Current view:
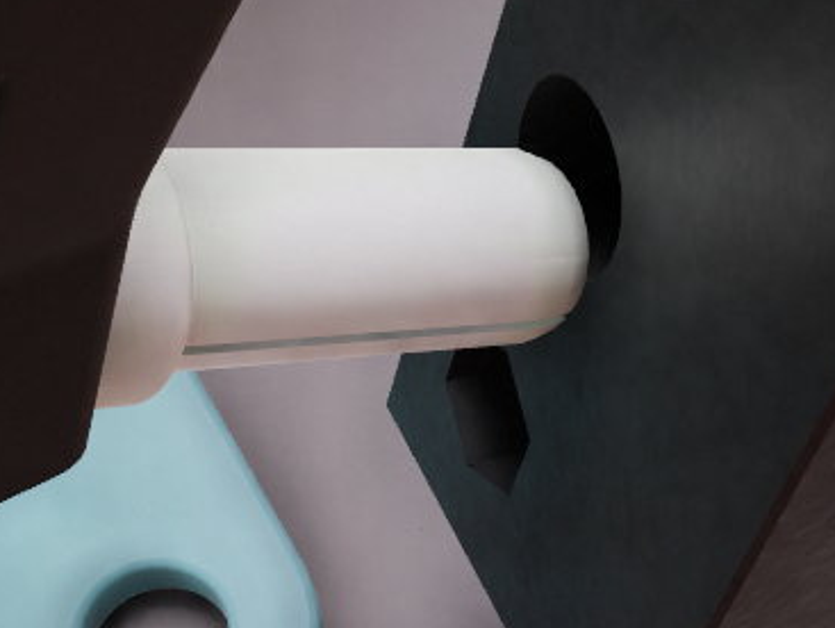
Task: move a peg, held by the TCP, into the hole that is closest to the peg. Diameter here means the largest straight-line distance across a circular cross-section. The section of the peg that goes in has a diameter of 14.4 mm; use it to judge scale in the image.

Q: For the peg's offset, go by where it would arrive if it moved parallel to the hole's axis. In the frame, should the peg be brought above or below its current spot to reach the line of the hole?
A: Above

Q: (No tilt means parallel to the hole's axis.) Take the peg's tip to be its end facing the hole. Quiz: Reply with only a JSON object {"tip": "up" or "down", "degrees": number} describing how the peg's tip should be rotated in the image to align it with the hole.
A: {"tip": "up", "degrees": 6}

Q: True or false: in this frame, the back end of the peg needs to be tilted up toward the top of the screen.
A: False

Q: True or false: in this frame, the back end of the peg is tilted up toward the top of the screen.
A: True

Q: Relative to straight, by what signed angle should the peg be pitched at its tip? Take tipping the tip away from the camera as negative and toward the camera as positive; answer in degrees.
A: +12°
